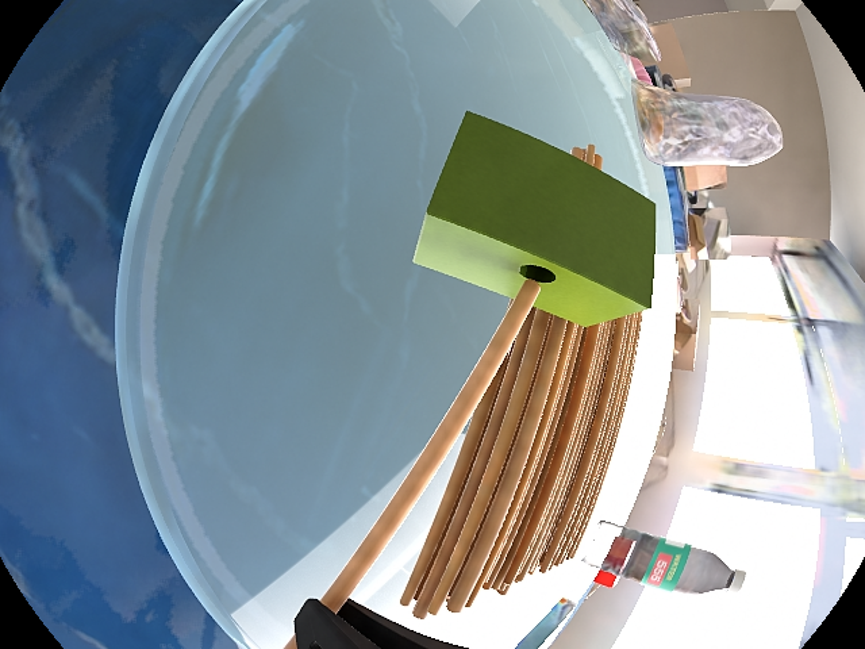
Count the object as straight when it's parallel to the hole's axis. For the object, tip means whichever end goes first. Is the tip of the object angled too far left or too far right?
Too far right

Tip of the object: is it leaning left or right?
Right.

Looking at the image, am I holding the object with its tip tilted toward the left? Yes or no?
No
